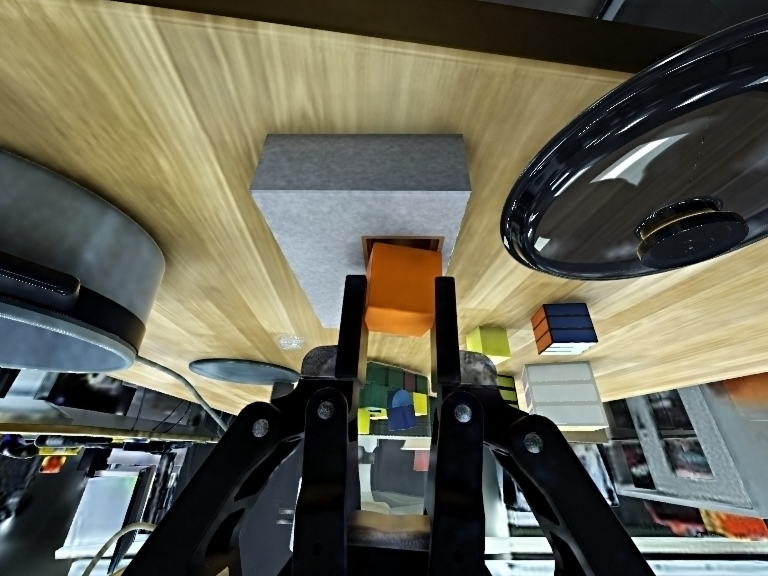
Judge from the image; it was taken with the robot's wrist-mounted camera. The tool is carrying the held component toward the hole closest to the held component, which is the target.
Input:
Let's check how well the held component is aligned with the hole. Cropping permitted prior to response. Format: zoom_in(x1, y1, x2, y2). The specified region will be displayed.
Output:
zoom_in(350, 200, 490, 340)
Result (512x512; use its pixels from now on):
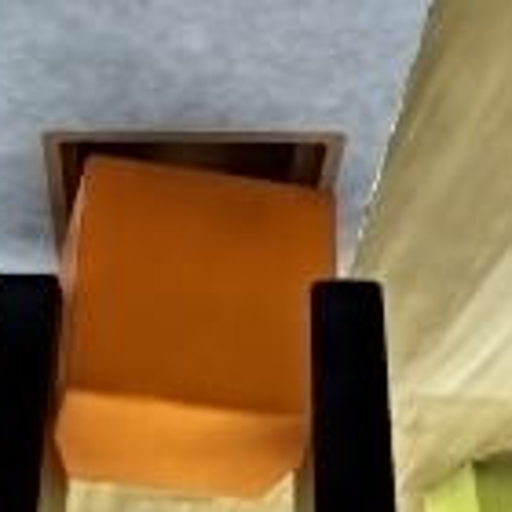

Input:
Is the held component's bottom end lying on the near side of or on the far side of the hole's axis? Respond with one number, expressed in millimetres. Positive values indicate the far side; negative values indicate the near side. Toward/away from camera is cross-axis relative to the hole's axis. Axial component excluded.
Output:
-0.1

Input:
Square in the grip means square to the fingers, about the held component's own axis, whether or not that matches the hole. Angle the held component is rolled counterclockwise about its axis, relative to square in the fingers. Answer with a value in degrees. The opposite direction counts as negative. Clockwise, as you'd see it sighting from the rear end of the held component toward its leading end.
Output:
-13
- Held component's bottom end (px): (185, 232)

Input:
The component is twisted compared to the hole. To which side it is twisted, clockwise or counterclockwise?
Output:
Clockwise
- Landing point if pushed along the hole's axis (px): (185, 217)
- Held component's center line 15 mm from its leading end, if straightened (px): (186, 353)

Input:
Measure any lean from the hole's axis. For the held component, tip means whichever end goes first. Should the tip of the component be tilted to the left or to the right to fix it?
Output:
The tip should be tilted to the left.

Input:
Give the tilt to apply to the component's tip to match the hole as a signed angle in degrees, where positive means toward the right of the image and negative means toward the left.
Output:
-2°
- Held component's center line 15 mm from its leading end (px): (180, 356)
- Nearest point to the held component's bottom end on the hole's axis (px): (188, 233)

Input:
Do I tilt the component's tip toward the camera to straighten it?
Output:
No.
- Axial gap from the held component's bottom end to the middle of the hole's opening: 2.0 mm
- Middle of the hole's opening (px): (188, 218)

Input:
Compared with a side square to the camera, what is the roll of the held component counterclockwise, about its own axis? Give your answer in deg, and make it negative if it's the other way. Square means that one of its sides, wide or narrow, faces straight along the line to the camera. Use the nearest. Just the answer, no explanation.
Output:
-12
